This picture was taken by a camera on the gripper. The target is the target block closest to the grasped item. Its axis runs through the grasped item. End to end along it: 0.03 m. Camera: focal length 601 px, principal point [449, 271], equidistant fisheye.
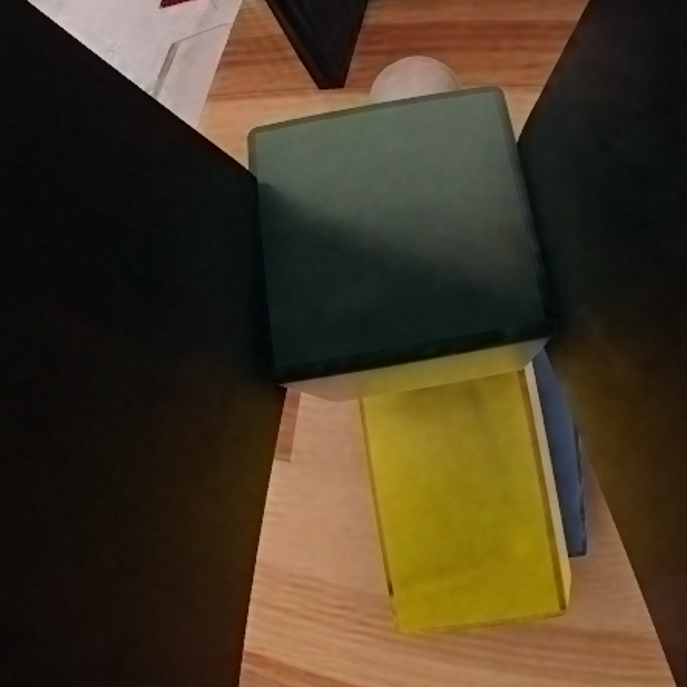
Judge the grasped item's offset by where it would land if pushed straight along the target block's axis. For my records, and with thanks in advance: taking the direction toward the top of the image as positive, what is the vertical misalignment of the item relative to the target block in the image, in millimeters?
+24.1 mm
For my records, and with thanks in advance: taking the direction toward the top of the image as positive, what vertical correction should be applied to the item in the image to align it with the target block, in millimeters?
-24.1 mm
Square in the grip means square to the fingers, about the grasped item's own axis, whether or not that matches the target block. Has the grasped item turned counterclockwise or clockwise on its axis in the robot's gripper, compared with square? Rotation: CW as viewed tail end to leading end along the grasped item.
Counterclockwise
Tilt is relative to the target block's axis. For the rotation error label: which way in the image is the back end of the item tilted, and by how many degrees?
Right, 11°
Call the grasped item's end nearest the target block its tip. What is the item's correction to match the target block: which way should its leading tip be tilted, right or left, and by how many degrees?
Right, 11 degrees
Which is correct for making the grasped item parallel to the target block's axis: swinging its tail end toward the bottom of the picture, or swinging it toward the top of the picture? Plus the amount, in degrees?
1° up
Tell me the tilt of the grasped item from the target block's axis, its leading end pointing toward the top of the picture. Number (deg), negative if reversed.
1
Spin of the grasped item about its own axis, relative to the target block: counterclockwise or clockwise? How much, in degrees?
0°
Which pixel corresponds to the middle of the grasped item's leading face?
[412, 290]
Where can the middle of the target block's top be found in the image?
[449, 455]
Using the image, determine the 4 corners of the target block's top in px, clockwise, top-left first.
[343, 299], [503, 263], [569, 617], [394, 637]
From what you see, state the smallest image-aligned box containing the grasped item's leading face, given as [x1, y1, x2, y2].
[305, 184, 529, 404]
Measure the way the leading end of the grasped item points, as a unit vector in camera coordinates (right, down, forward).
[0.01, 0.27, 0.96]
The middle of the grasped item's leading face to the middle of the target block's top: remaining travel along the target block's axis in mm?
Unclear from nearly end-on: roughly 9 to 20 mm. A side view would settle it.
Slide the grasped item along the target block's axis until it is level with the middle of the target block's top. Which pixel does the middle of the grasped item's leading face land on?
[434, 311]
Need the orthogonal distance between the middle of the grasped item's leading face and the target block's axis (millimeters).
24.3
